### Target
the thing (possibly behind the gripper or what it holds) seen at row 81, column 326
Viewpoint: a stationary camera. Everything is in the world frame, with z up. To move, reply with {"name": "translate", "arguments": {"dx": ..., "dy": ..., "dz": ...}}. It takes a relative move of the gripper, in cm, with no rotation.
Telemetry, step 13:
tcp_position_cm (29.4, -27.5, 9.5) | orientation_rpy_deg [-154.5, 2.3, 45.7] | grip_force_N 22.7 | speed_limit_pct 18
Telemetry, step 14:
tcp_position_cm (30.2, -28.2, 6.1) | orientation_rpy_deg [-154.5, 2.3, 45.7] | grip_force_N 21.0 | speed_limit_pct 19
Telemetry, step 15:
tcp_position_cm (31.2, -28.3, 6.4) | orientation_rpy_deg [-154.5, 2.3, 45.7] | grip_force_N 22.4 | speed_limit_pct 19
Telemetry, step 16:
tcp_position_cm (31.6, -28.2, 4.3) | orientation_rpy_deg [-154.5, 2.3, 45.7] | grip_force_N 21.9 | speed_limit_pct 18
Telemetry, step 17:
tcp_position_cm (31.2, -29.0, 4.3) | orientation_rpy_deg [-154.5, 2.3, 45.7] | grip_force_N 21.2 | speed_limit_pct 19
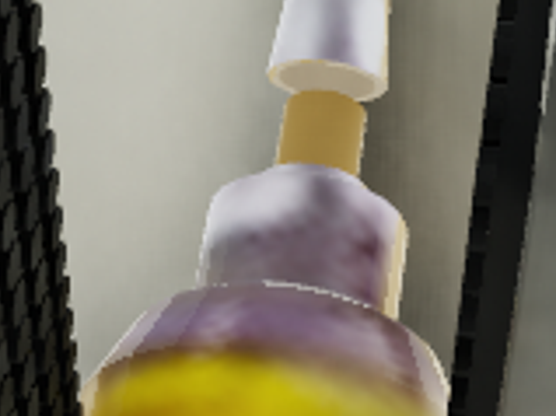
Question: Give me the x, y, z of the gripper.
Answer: (31.2, -29.0, 4.3)
